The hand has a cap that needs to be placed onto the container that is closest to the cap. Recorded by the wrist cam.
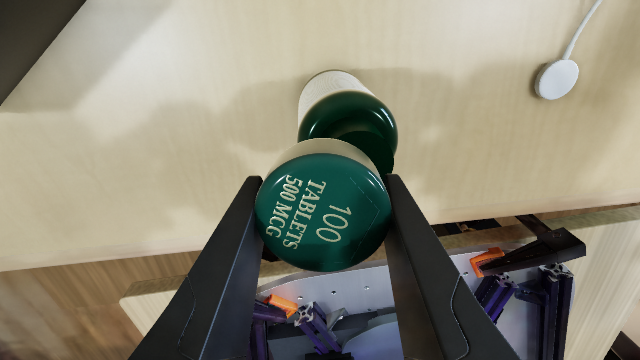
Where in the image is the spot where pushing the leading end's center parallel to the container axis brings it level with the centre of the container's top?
[319, 165]
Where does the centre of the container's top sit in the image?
[357, 166]
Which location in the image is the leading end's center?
[323, 193]
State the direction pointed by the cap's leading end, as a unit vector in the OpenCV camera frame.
[0.03, -0.41, 0.91]
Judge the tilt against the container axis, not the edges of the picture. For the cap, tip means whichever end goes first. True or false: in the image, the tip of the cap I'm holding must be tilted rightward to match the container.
False
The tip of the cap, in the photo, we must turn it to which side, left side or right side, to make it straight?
left
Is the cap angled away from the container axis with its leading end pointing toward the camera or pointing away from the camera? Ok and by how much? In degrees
5° away
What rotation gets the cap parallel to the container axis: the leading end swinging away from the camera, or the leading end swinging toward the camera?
Toward
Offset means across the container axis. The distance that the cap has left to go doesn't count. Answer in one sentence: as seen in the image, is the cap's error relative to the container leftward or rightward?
Its error is leftward.
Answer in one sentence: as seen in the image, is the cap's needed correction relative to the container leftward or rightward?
Its needed correction is rightward.
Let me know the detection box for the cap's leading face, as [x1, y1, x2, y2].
[265, 137, 381, 240]
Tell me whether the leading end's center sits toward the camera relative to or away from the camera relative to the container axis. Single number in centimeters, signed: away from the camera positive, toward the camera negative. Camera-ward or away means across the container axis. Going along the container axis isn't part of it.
-0.5
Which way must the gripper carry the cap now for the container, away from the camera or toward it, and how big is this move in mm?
Away from the camera, 5 mm.
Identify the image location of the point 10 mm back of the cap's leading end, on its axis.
[322, 207]
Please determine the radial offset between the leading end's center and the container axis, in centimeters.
1.6
